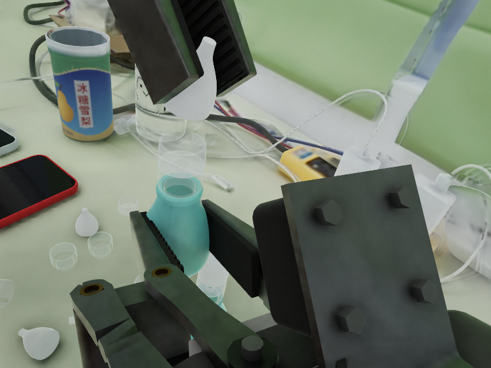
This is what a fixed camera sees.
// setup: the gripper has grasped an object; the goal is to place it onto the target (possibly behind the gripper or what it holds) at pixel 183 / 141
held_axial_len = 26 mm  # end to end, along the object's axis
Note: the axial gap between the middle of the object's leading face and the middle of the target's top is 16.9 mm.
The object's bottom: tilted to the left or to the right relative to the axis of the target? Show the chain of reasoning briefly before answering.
Bottom at (185, 103)
20 mm back along its center line: (203, 56)
If it were straight, that would be at (190, 50)
The difference has a component of 13.9 px to the right
At about 3.0 px/mm, that's 13.9 / 3.0 = 4.6 mm
Its top leans asin(4.6 / 20) = 13° that way, so its bottom points to the left
So: left
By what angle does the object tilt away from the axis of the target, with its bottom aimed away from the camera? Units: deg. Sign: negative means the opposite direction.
8
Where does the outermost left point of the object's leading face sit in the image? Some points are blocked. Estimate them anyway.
(159, 95)
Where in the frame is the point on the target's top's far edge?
(184, 129)
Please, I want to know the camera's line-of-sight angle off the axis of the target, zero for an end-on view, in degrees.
57
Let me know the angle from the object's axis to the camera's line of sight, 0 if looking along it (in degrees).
57
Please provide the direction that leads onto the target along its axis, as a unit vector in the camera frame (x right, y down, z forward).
[-0.18, 0.77, 0.62]
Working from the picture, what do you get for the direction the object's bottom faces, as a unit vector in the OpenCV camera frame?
[-0.41, 0.64, 0.65]
